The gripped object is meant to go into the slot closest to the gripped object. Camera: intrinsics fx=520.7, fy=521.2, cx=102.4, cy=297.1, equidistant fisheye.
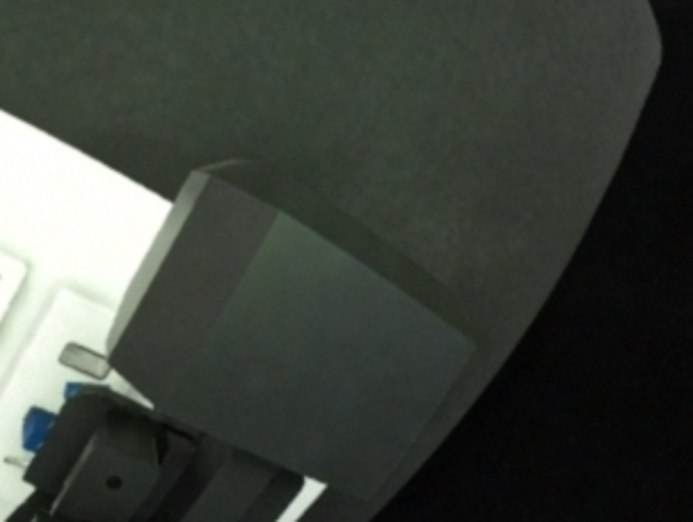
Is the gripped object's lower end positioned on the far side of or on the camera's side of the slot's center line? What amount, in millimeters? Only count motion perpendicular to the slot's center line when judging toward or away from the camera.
1.7 mm to the far side
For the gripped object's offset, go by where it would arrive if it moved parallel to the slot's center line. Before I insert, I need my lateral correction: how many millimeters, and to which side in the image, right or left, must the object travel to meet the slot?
2.5 mm, right
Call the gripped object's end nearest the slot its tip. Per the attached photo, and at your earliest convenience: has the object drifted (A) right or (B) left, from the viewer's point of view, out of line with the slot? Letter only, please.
B
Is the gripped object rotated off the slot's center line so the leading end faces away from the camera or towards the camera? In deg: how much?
2° towards
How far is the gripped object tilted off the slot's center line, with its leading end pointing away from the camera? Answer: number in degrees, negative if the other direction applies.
-2
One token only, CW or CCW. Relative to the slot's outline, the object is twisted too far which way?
CCW
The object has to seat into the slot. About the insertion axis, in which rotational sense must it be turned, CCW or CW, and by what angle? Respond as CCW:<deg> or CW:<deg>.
CW:16
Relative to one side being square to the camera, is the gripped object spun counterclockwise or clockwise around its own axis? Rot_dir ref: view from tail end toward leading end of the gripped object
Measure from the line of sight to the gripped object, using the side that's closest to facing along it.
clockwise
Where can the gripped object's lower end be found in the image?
[86, 390]
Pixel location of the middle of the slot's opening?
[86, 361]
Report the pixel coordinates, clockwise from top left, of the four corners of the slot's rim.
[70, 345], [110, 363], [101, 376], [62, 359]
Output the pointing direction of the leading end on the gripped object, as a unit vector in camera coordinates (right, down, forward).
[-0.27, -0.38, 0.88]
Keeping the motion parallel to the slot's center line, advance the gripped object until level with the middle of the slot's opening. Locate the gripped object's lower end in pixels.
[81, 366]
